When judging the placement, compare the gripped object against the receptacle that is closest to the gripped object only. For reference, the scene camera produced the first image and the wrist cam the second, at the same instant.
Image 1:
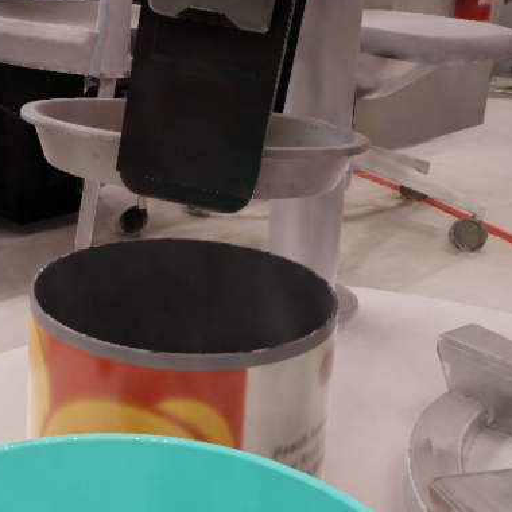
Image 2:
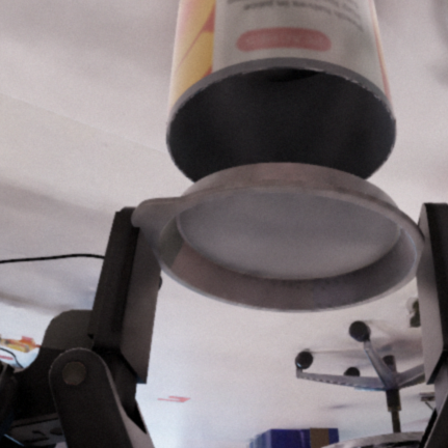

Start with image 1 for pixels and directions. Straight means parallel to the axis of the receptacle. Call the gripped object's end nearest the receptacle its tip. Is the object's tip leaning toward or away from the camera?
It's leaning toward the camera.
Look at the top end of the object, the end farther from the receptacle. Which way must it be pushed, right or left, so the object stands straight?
Left
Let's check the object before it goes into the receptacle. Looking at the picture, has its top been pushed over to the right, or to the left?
Right
